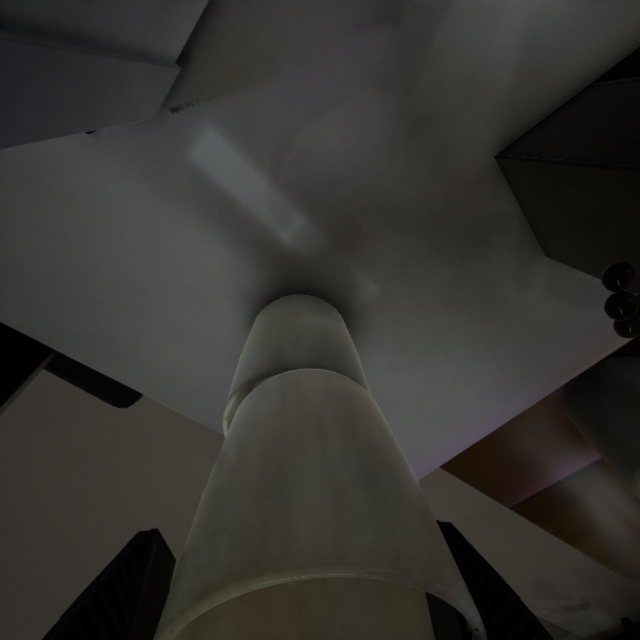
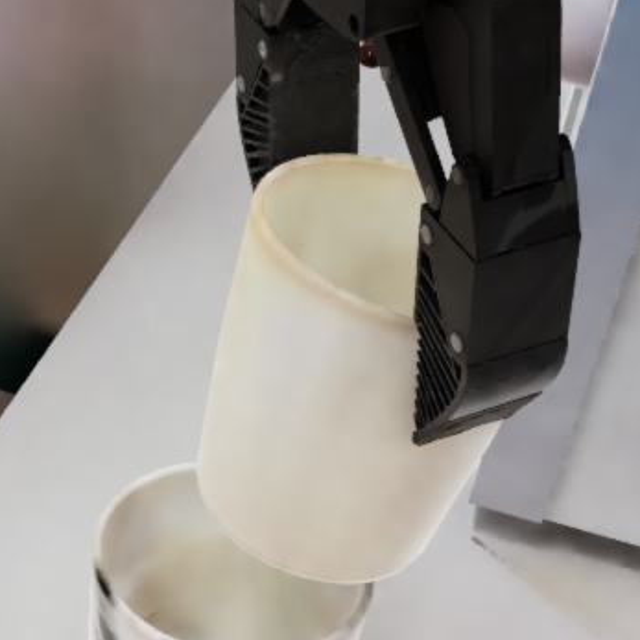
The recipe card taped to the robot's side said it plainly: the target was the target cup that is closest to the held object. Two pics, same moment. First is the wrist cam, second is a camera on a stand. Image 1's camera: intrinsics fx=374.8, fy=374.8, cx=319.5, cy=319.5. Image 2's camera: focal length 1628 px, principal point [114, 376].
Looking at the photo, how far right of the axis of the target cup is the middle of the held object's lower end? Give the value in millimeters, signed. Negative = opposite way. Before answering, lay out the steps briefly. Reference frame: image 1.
Leading end at [307, 427], target cup at [300, 428]
Gap along the axis ≈ 17.3 mm
Pushed straight in, it lands at [307, 401]
Its miss has a component of 7.0 px right
Scale that way ≈ 1.95 px/mm
Offset = 7.0 / 1.95 = 3.6 mm
Answer: +3.6
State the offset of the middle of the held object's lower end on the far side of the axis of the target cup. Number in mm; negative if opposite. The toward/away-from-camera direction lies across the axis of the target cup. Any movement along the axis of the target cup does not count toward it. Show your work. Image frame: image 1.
Image 1: leading end at [307, 427], target cup at [300, 428]
Image 2: leading end at [309, 505], target cup at [233, 554]
Let g be the gap along the axis, d the offset away from image 1's camera, and s the offset to the right in image 1
s ≈ 3.6 mm
In image 1 it looks -0.2 mm out along the axis: 0.74 g + 0.67 d - 0.01 s = -0.2
In image 2 it looks 17.3 mm out along the axis: 0.72 g - 0.36 d - 0.59 s = 17.3
Solving: g = 17.3 mm, d = -19.4 mm
Answer: -19.4
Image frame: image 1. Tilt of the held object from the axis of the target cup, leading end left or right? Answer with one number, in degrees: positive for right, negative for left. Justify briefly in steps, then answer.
Leading end at [307, 427]
50 mm back along its center line: [313, 526]
If it were straight, that would be at [311, 538]
The difference has a component of 1.7 px right
At about 2.92 px/mm, that's 1.7 / 2.92 = 0.6 mm
Its tail end leans asin(0.6 / 50) = 1° that way, so its leading end points left
Answer: -1
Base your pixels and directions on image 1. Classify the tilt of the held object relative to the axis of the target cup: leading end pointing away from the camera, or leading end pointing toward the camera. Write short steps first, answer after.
Leading end at [307, 427]
50 mm back along its center line: [313, 526]
If it were straight, that would be at [311, 538]
The difference has a component of 11.0 px toward the camera
At about 1.61 px/mm, that's 11.0 / 1.61 = 6.8 mm
Its tail end leans asin(6.8 / 50) = 8° that way, so its leading end points away from the camera
Answer: Away
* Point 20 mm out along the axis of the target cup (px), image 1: [301, 460]
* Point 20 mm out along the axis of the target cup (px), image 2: [243, 502]
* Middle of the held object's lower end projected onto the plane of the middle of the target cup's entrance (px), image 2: [299, 549]
